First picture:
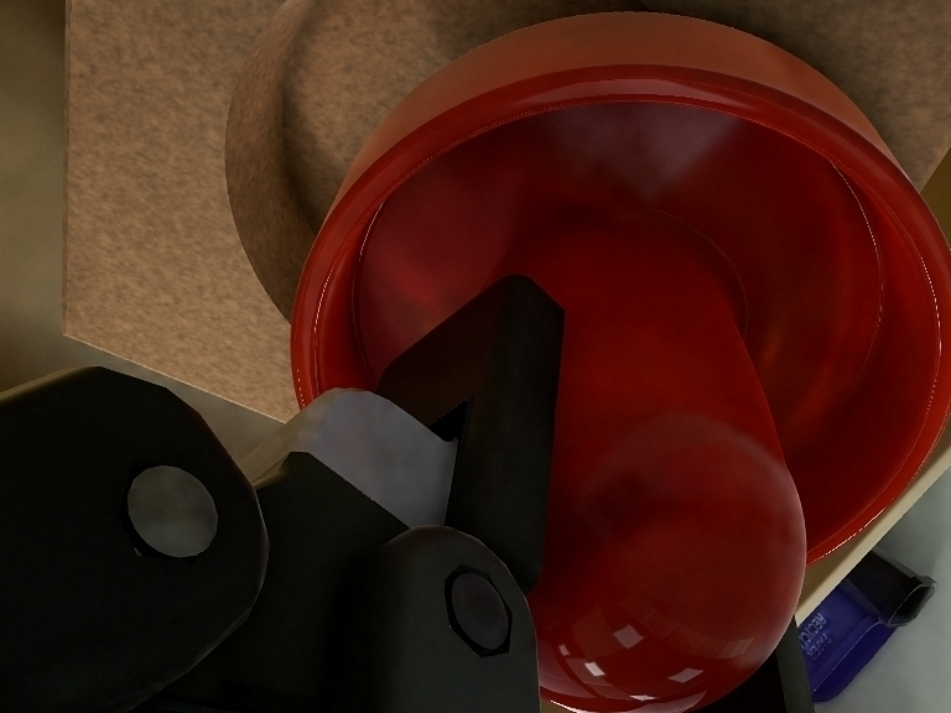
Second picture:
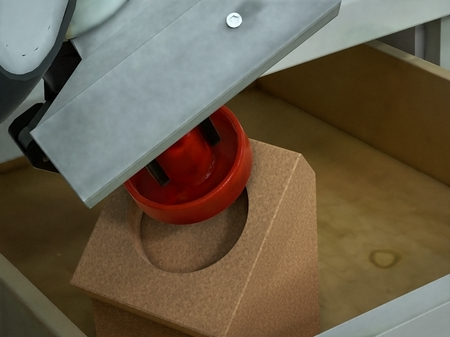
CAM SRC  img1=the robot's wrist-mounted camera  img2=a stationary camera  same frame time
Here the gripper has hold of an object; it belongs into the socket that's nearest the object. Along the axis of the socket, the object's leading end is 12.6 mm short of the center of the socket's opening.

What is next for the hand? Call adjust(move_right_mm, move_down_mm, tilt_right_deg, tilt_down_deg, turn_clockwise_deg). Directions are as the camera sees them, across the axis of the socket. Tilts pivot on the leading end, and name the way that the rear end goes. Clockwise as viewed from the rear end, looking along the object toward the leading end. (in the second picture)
adjust(-6.9, 21.3, -2, 8, 0)

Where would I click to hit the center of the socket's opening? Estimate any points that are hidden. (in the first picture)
x=467, y=218

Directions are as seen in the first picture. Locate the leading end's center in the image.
x=607, y=305

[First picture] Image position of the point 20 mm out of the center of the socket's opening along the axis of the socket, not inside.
x=429, y=284

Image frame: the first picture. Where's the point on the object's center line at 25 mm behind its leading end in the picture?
x=613, y=425

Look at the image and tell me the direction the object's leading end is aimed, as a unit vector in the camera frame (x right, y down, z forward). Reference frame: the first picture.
[0.09, -0.57, 0.82]

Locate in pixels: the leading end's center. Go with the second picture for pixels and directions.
x=191, y=168

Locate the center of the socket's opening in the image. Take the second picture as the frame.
x=186, y=210

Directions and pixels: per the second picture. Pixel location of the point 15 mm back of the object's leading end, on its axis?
x=183, y=155

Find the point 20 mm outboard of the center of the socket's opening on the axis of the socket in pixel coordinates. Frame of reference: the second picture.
x=174, y=199

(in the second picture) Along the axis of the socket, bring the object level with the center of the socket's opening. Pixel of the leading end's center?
x=198, y=175

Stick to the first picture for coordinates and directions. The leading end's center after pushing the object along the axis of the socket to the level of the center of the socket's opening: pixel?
x=617, y=261
